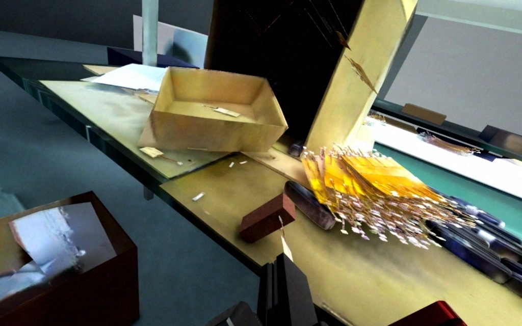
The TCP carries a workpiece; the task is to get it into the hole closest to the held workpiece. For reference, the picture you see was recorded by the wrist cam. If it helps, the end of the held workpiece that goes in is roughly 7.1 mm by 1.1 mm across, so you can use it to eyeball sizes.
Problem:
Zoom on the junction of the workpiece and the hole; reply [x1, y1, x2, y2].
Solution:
[220, 160, 320, 260]
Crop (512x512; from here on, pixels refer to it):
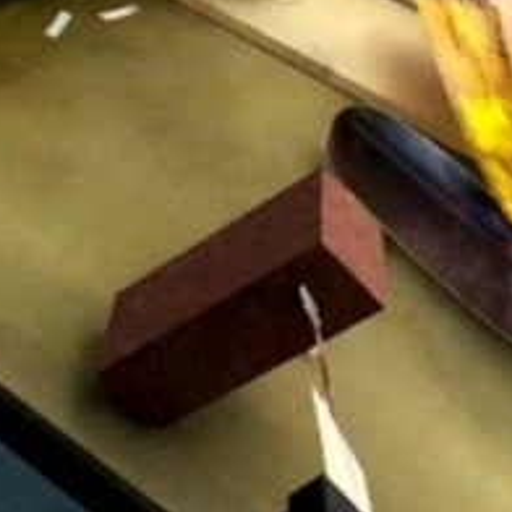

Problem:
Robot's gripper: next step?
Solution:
Tilt the workpiece's tail end 8 deg to the left and 7 deg further from the camera, pivoting on its leading end. Roll it 14 deg anticlockwise, as seen from its tail end. Shift the workpiece 2.9 mm further from the camera. Then slide it straight in.
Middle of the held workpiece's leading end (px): (308, 297)
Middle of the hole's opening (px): (306, 304)
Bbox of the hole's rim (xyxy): [284, 286, 327, 322]
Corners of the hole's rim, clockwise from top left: (284, 294), (298, 286), (327, 314), (312, 322)
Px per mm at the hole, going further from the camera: 3.5
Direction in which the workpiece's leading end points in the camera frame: [-0.03, -0.35, 0.94]
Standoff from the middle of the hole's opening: 1.1 mm
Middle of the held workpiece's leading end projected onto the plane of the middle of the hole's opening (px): (308, 294)
